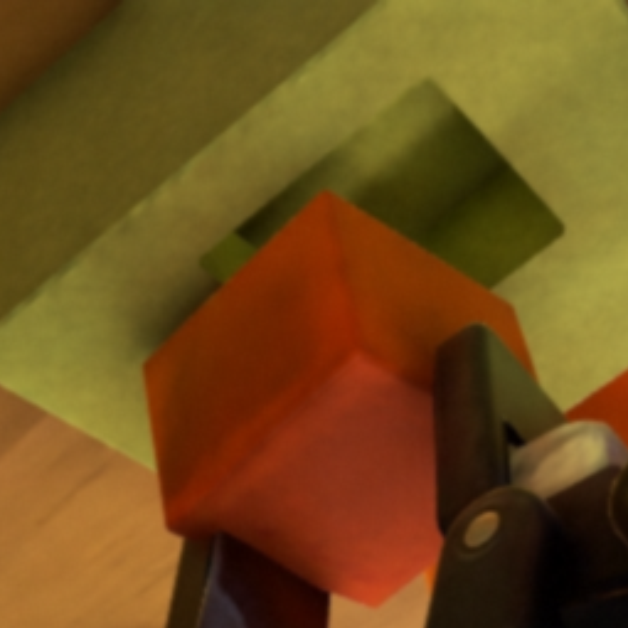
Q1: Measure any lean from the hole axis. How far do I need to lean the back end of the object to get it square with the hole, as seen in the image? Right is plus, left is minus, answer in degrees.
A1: 6°

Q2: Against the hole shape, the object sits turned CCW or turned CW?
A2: CCW

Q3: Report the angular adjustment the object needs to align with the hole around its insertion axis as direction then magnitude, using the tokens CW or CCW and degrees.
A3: CW 10

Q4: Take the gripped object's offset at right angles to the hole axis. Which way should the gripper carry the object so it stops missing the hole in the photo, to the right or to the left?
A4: It should carry it to the right.

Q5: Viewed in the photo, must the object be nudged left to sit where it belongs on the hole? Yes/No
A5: No

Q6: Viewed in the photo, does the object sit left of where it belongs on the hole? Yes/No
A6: Yes

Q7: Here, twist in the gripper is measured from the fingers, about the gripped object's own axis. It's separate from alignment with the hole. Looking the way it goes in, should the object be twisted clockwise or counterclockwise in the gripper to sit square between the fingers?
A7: It should be twisted clockwise in the gripper.

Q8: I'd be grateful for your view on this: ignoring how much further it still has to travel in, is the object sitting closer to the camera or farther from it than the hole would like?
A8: farther
